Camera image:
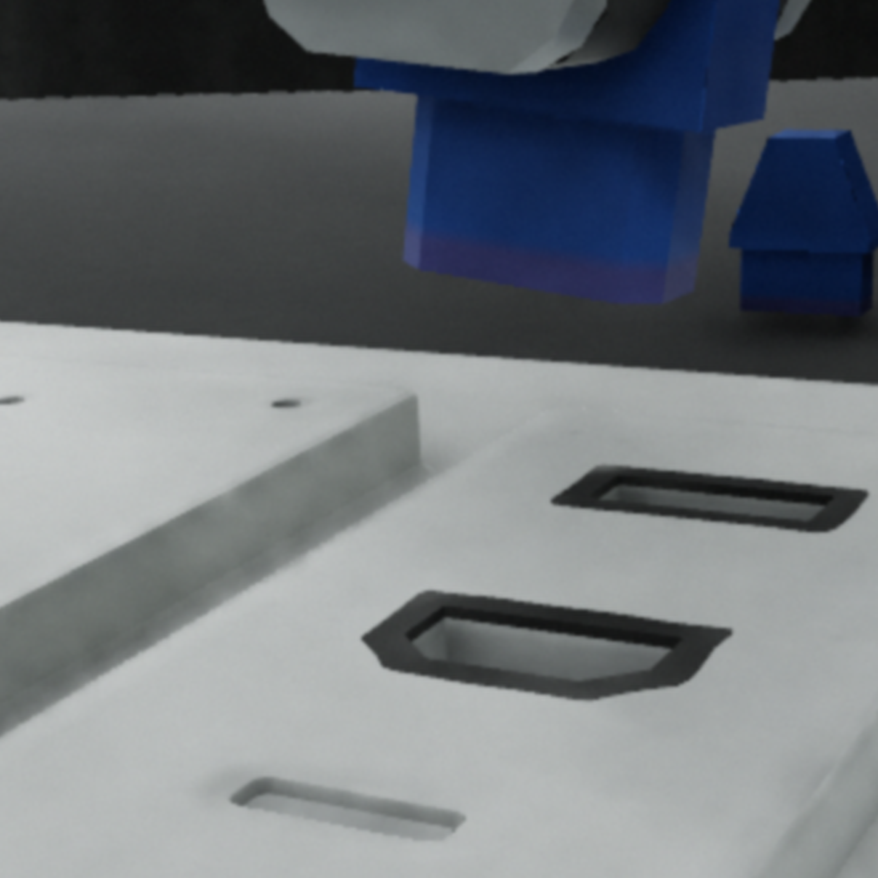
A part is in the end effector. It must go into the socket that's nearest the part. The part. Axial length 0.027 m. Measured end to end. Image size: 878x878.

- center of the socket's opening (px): [531, 644]
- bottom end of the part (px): [541, 278]
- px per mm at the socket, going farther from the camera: 5.2
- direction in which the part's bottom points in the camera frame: [-0.08, 0.94, 0.32]
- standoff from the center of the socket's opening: 27.2 mm
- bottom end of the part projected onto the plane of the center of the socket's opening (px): [549, 695]
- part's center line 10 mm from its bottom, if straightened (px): [537, 109]

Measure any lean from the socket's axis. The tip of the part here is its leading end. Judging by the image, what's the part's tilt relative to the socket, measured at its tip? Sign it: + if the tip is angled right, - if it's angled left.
-7.2°

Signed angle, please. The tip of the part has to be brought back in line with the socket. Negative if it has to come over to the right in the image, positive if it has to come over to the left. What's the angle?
-7.2°

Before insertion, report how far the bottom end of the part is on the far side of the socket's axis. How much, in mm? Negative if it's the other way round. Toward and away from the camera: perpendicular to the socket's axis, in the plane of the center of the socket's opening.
-9.3

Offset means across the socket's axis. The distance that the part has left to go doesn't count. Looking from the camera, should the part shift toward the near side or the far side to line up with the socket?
Far side
